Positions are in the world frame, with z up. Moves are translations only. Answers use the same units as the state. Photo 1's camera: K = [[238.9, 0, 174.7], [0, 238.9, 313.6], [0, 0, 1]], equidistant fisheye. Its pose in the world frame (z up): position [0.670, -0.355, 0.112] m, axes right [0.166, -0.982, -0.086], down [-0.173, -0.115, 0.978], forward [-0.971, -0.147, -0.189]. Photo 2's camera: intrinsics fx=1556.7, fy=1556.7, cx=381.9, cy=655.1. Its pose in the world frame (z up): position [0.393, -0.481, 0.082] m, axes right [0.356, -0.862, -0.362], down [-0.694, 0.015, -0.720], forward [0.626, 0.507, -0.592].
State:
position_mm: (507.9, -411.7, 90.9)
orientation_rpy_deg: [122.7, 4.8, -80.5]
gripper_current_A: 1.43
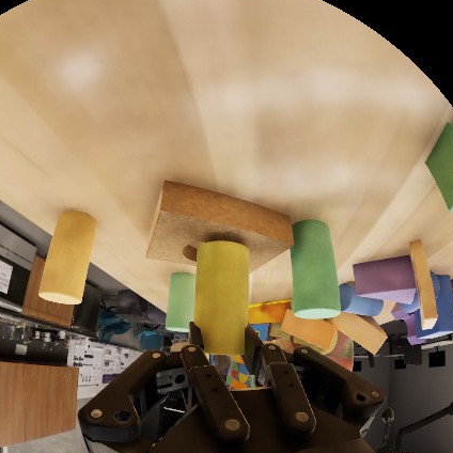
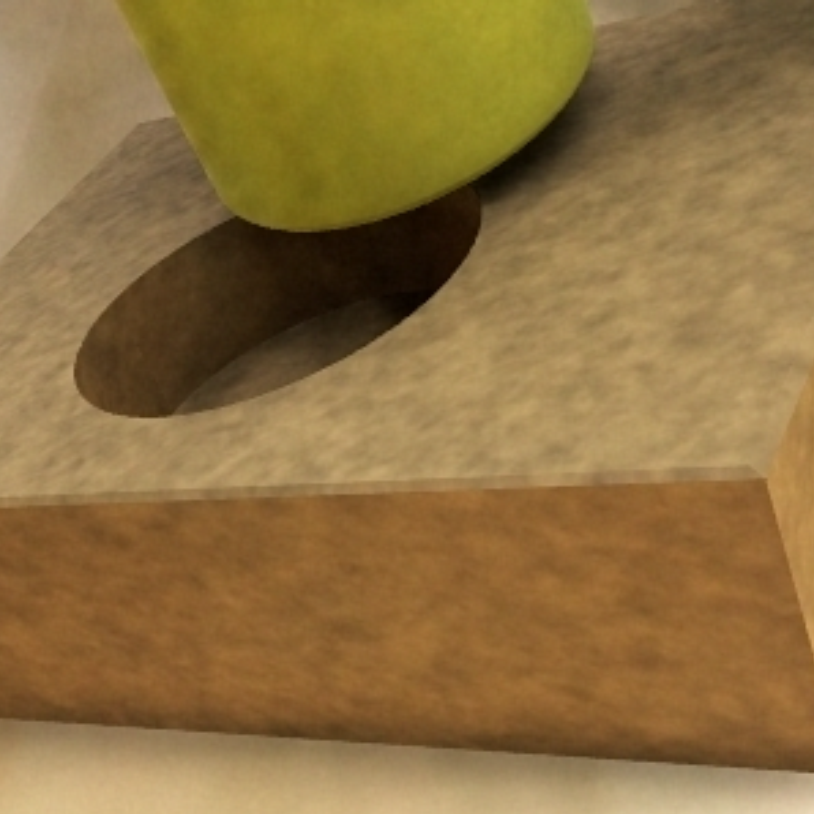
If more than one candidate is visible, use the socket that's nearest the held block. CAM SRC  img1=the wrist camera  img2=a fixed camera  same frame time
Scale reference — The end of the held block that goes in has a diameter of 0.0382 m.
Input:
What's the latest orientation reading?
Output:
[122.7, 4.8, -80.5]
